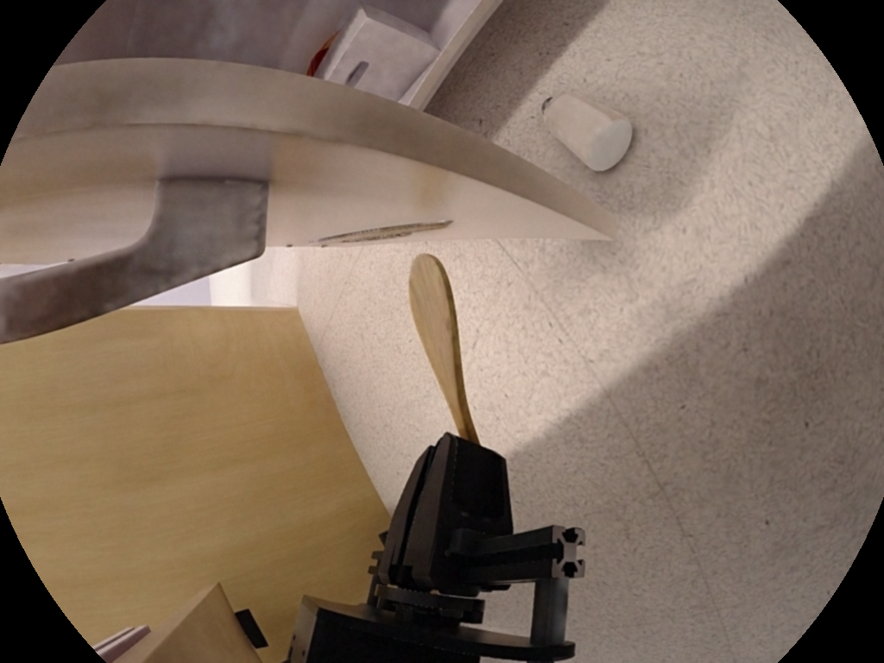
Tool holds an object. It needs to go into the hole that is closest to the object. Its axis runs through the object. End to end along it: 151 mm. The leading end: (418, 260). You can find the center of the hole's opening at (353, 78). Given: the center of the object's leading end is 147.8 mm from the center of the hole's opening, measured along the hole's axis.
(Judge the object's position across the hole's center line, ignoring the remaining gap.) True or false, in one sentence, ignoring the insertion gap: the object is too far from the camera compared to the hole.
True, it is too far from the camera.
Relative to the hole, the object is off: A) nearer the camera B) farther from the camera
B
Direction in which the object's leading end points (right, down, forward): [-0.25, -0.82, 0.51]
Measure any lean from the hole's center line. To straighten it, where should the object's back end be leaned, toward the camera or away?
It should be leaned away from the camera.
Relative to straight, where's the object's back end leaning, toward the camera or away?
It's leaning toward the camera.
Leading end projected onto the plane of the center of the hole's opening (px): (364, 92)
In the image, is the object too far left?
No
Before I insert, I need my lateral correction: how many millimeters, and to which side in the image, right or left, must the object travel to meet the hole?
5 mm, left
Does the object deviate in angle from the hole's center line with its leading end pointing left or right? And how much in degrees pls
Right, 1 deg
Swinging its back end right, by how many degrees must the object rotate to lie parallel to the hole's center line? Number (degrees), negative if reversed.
1
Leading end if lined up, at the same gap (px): (404, 250)
